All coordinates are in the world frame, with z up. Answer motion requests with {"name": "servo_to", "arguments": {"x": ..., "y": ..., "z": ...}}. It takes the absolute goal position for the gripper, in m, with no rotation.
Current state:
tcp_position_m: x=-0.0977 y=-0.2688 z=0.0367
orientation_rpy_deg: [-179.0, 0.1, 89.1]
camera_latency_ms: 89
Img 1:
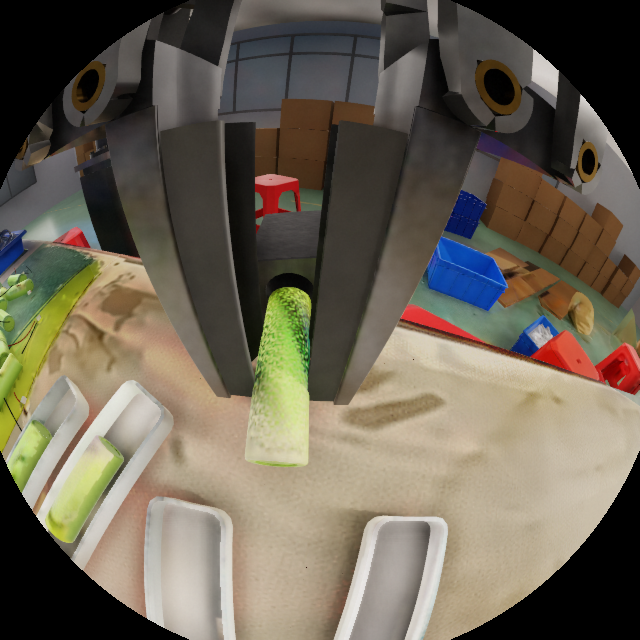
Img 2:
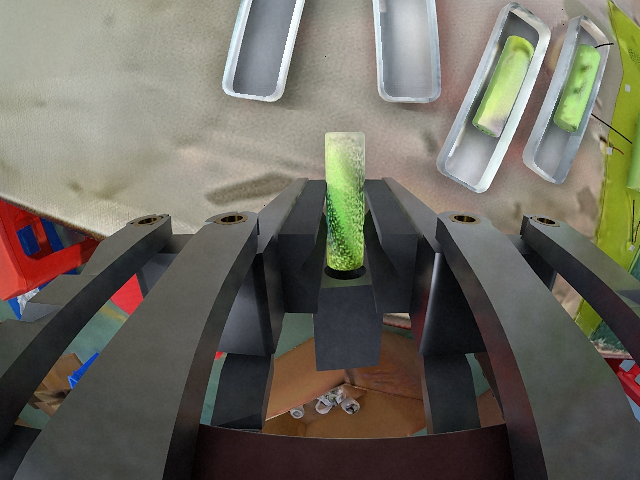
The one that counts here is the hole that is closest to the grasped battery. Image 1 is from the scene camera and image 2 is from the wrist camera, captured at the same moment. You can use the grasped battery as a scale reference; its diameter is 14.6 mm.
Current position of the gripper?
x=-0.0977 y=-0.2688 z=0.0367

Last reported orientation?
[-179.0, 0.1, 89.1]
